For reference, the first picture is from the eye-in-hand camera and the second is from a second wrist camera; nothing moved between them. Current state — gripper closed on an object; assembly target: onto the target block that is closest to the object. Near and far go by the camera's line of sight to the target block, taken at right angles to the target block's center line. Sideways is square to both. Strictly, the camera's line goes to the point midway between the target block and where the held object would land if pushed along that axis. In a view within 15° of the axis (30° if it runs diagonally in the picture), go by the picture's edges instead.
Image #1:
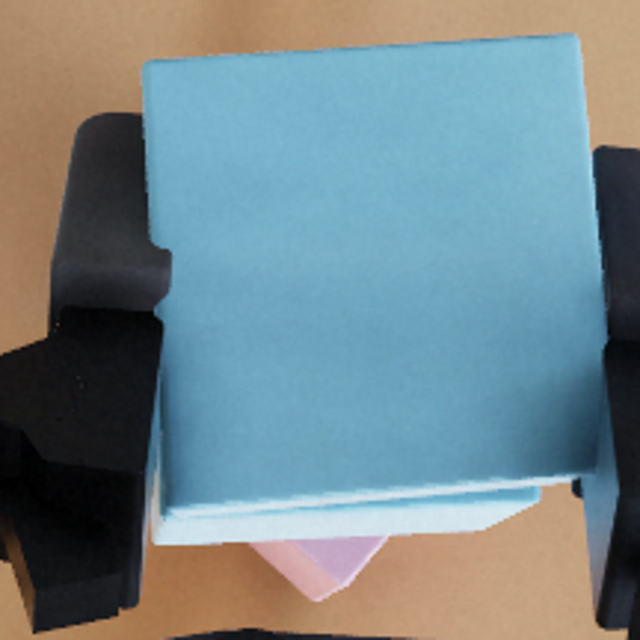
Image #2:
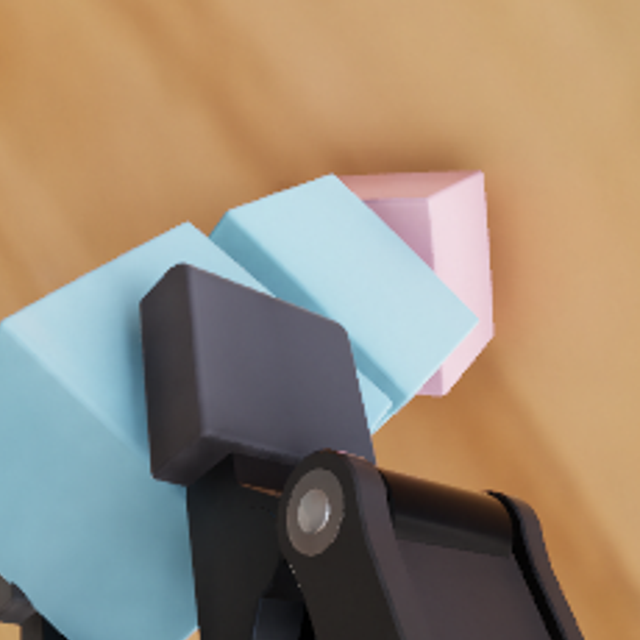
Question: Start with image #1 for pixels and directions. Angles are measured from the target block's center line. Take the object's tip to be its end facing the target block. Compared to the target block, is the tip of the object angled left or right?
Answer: Right.
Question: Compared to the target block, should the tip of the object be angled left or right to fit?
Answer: Left.
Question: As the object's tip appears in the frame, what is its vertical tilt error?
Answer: Tip tilted up
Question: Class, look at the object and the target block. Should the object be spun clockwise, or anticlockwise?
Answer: clockwise
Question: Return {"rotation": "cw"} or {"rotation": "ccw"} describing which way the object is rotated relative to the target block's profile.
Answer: {"rotation": "ccw"}
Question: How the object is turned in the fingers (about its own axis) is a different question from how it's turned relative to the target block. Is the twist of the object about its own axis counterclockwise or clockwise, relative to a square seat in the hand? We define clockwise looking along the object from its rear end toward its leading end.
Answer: Counterclockwise
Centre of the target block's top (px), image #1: x=347, y=319
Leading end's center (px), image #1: x=354, y=306
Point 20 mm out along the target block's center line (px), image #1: x=374, y=277
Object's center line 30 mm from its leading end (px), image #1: x=379, y=263
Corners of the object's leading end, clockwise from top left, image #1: x=150, y=131, x=526, y=105, x=560, y=483, x=172, y=518
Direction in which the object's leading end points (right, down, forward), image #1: [-0.13, 0.23, 0.96]
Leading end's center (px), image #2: x=226, y=392
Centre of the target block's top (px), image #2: x=247, y=381
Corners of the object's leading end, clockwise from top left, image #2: x=188, y=217, x=395, y=400, x=258, y=540, x=90, y=386
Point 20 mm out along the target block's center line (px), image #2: x=151, y=448
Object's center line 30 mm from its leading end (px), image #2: x=66, y=531
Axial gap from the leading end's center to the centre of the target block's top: 0.005 m
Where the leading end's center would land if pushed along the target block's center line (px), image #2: x=245, y=378
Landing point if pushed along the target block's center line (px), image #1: x=348, y=315
